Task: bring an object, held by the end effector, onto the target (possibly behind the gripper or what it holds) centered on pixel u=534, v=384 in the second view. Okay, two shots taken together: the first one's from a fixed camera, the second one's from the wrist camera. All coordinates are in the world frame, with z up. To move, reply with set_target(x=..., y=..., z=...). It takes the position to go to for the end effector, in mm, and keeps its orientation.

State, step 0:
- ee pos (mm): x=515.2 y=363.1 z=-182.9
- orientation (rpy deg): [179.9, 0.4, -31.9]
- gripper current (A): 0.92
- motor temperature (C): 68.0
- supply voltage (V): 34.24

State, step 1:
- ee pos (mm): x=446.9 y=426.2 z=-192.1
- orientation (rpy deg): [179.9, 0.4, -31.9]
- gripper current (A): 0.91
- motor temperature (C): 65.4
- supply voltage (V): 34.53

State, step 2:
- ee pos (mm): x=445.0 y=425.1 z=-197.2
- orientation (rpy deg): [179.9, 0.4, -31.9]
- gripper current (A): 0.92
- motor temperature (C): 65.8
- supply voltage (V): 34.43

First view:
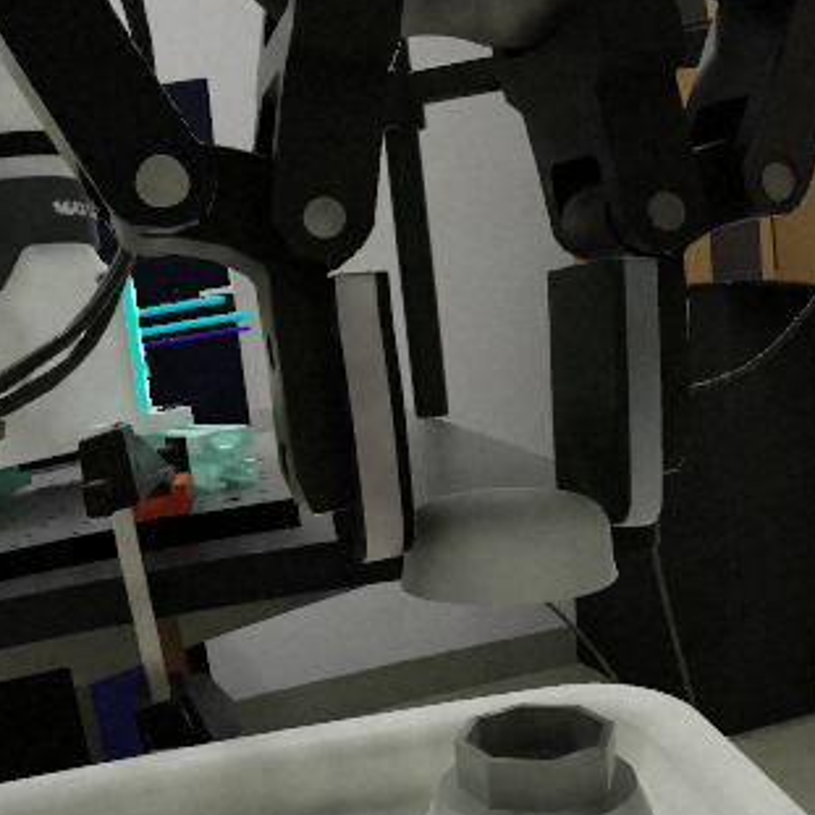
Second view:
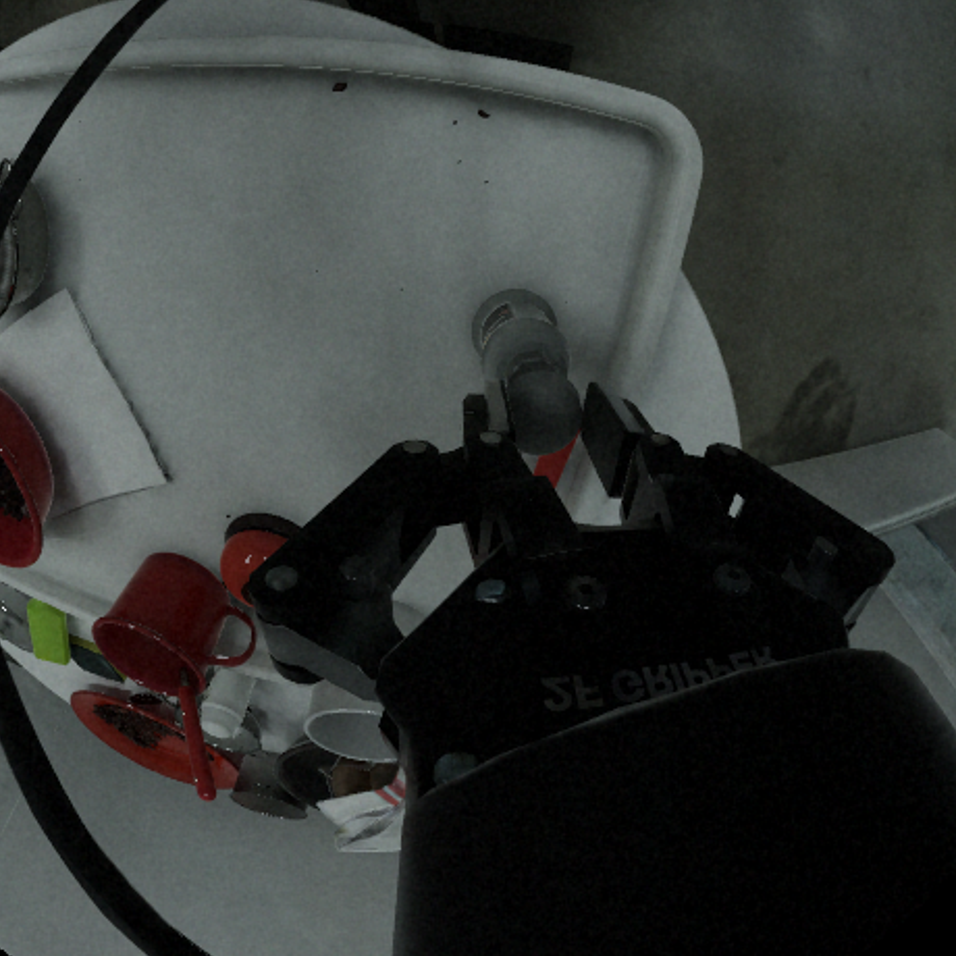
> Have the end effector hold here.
set_target(x=445.0, y=425.1, z=-197.2)

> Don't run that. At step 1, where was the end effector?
x=446.9 y=426.2 z=-192.1

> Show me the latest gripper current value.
0.92 A
